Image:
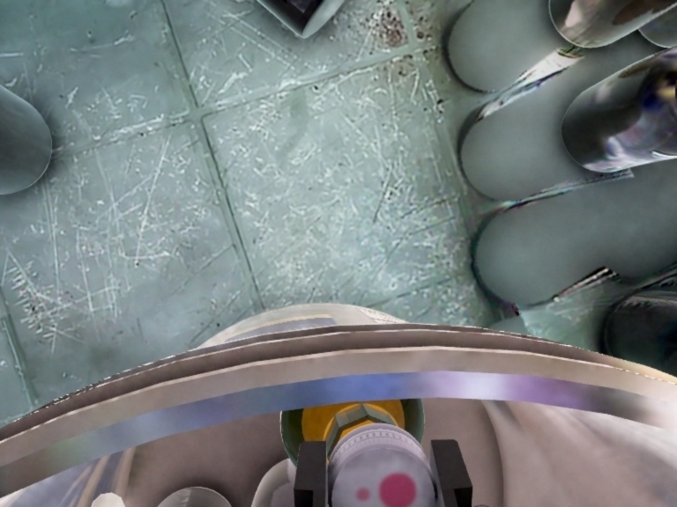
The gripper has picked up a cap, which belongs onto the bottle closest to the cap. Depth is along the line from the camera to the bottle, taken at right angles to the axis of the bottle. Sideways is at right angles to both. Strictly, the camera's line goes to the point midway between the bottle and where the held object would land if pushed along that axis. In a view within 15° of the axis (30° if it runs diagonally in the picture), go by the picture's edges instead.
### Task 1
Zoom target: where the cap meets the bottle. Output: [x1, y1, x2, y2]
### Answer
[300, 330, 460, 490]
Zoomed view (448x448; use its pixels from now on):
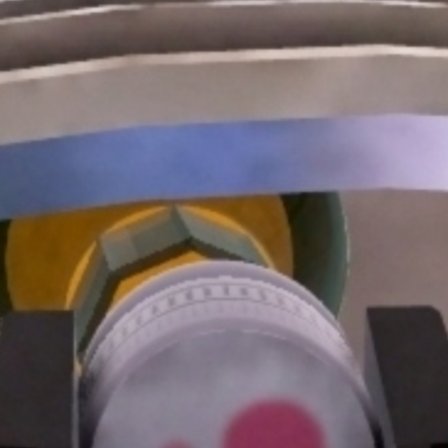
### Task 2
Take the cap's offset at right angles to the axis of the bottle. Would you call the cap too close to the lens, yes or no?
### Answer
No
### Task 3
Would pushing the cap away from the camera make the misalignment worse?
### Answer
Yes
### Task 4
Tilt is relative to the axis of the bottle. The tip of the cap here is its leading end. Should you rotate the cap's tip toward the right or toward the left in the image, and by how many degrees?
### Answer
Toward the left, 5.0°
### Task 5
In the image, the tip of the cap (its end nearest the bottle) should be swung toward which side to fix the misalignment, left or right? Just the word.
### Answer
left
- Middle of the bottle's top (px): [189, 352]
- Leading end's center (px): [219, 401]
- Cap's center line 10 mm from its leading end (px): [226, 438]
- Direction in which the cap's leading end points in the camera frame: [-0.01, -0.01, 1.00]
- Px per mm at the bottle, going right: 9.7
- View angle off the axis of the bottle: 19.2 degrees
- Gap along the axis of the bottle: 2.8 mm
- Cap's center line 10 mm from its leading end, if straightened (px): [235, 436]
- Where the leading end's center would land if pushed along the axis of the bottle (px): [215, 392]
